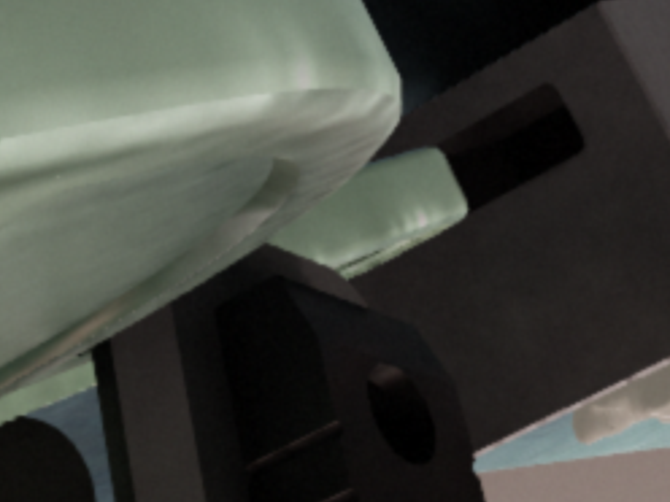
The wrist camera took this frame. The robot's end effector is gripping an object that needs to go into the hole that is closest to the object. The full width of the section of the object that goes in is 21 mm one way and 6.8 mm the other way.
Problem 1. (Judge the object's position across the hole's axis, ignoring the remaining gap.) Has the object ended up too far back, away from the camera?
No
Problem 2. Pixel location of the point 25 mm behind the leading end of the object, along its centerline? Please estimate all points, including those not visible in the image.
[267, 259]
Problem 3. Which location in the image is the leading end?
[401, 211]
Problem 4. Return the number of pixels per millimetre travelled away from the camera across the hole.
8.9
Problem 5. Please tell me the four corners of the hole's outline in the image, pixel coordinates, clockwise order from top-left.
[379, 177], [551, 78], [588, 147], [414, 243]
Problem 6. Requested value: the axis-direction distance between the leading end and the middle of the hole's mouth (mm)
26
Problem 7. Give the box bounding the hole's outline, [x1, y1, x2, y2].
[379, 78, 588, 243]
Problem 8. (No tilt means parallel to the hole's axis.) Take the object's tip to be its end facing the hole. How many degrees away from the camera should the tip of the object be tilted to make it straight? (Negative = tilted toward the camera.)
3.4°
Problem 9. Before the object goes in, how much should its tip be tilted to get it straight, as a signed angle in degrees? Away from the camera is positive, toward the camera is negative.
+3.4°
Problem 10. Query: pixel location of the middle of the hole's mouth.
[481, 162]
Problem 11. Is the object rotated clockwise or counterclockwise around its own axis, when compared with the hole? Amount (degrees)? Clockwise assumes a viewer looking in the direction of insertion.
1.3° clockwise
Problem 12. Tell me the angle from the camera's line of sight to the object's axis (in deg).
27.4
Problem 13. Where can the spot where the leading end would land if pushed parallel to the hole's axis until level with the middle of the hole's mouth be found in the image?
[499, 177]
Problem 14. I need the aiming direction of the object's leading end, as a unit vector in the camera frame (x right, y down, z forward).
[0.46, -0.14, 0.88]
